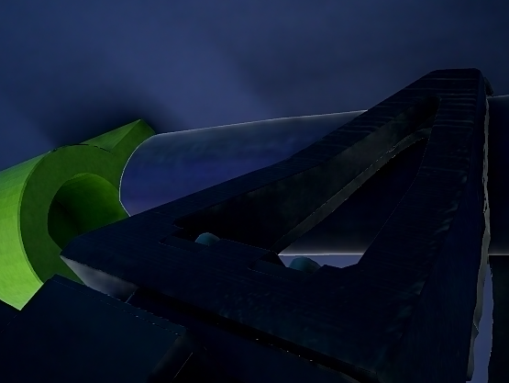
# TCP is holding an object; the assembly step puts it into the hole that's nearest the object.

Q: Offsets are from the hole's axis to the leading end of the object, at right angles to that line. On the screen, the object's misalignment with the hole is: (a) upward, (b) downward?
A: (a) upward

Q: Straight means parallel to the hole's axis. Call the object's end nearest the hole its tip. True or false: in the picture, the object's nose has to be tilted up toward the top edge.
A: False

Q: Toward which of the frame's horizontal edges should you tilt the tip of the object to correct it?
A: Toward the bottom edge

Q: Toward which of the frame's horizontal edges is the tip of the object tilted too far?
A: Toward the top edge

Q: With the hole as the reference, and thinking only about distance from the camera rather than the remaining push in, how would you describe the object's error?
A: Closer to the camera than the target

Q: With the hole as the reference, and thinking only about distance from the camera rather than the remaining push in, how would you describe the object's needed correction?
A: Further from the camera
